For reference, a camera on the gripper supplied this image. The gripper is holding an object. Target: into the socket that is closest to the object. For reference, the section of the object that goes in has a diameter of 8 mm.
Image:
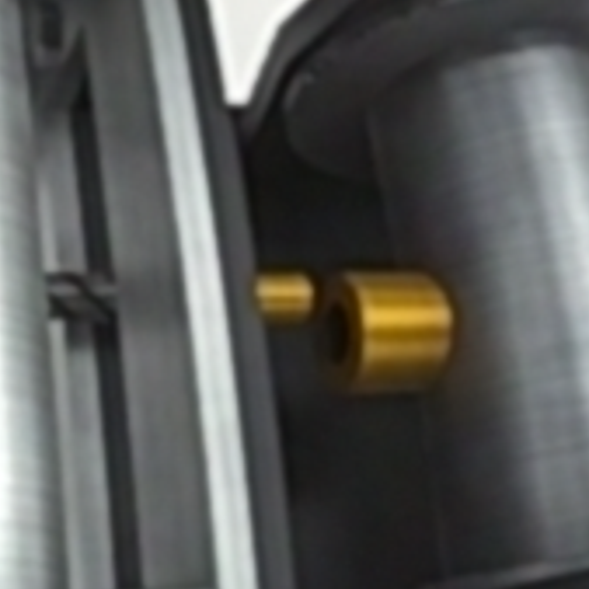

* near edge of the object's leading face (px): [314, 297]
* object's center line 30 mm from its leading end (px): [138, 297]
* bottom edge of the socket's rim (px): [337, 361]
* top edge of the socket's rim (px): [337, 305]
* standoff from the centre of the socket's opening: 4.2 mm
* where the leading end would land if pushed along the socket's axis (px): [326, 298]
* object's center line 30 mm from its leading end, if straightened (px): [138, 298]
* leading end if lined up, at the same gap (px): [315, 333]

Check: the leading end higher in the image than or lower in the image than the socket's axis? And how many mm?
higher, 6.0 mm

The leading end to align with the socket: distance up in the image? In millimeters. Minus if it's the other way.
-6.0

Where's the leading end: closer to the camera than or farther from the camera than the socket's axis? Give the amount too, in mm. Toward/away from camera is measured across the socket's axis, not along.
farther, 4.3 mm

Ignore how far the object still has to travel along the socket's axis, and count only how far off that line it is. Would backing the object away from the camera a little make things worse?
Yes
